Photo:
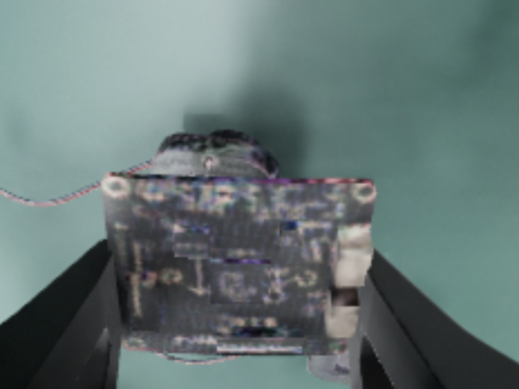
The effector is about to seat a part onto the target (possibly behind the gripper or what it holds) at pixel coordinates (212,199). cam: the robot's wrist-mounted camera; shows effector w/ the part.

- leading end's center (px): [236, 271]
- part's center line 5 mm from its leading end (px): [236, 294]
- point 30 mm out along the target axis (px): [169, 317]
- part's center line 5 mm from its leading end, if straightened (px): [229, 295]
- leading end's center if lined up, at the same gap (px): [172, 309]
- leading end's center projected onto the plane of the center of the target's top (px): [269, 156]
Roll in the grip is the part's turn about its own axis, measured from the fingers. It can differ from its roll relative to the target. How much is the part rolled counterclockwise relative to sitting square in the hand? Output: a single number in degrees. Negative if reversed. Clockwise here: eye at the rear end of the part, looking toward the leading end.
0
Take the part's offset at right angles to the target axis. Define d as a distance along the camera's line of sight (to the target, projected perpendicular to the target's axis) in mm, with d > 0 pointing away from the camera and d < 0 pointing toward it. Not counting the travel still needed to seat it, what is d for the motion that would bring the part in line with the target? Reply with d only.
15.8
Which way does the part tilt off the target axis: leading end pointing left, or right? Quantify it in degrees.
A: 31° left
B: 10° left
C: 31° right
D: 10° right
B
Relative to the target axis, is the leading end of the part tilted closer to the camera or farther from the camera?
farther
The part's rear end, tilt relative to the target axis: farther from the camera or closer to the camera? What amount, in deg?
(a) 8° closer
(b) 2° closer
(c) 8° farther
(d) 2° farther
a
